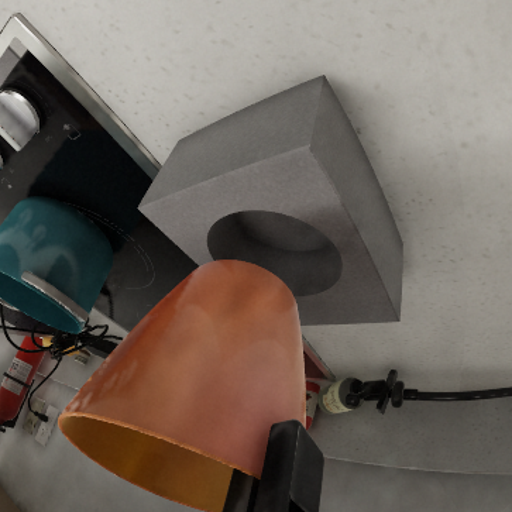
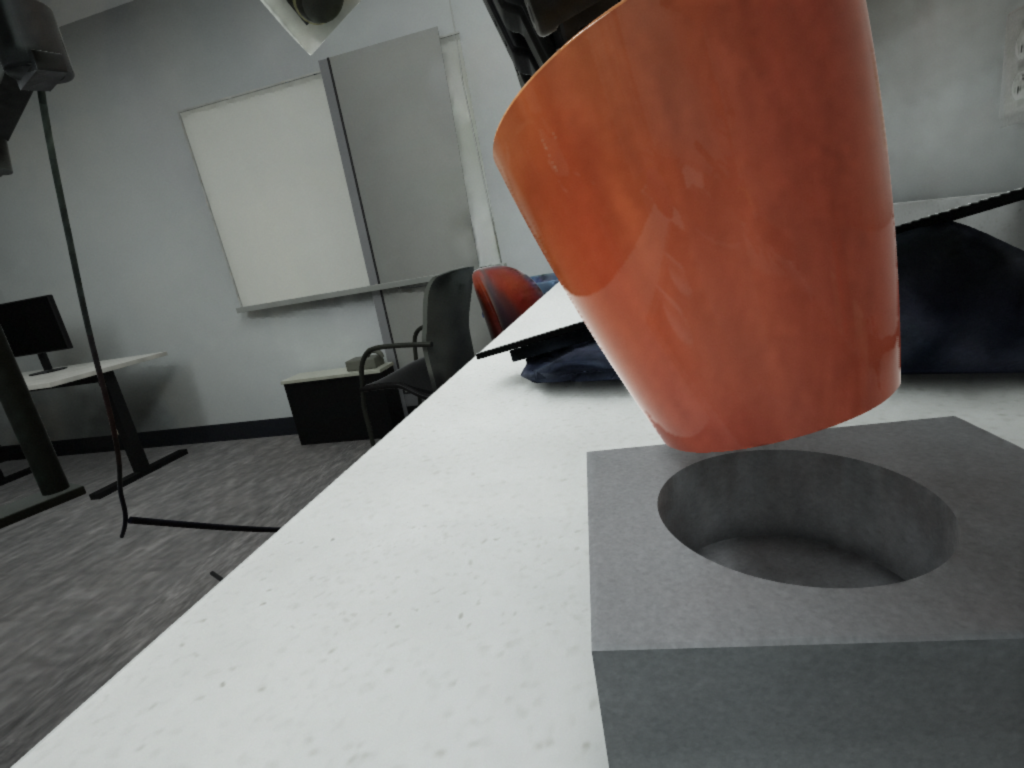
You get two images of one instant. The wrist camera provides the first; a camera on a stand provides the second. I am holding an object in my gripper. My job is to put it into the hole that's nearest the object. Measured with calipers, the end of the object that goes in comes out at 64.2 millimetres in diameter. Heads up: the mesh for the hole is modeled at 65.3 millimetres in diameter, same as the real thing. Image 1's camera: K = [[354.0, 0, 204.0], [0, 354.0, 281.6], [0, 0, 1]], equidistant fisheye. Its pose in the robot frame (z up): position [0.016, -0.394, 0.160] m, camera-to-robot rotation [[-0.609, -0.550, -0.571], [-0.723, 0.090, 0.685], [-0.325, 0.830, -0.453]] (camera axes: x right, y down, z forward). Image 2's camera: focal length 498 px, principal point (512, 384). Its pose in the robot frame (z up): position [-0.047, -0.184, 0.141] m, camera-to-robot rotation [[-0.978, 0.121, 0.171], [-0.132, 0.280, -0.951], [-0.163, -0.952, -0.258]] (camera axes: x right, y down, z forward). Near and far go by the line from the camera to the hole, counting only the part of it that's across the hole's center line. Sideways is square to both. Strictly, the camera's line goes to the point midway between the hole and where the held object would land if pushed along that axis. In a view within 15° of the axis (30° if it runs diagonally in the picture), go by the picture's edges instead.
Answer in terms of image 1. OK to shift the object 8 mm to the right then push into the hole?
Not yet. Swing the object's rear end 17° further from the camera, pivoting on its leading end. Then make that move, and push it straight in.

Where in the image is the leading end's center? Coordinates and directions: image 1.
(240, 304)

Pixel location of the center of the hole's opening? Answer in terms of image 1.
(273, 259)

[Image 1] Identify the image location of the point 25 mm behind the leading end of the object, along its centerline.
(223, 349)

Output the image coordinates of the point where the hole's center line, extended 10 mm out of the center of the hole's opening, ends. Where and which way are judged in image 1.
(268, 277)

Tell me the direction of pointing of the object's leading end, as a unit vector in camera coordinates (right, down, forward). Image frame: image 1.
[0.32, -0.65, 0.68]

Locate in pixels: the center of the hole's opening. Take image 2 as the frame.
(789, 502)

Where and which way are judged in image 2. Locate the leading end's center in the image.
(770, 412)

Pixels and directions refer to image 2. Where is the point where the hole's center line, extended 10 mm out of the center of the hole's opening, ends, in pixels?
(788, 467)

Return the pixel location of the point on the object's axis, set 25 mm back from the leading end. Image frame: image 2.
(734, 311)

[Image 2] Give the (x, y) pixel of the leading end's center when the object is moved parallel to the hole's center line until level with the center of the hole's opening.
(774, 516)

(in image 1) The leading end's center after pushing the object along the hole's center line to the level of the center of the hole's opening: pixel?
(256, 253)

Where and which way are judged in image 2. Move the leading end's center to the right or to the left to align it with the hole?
right

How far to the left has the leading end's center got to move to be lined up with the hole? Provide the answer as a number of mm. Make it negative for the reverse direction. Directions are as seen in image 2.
-3
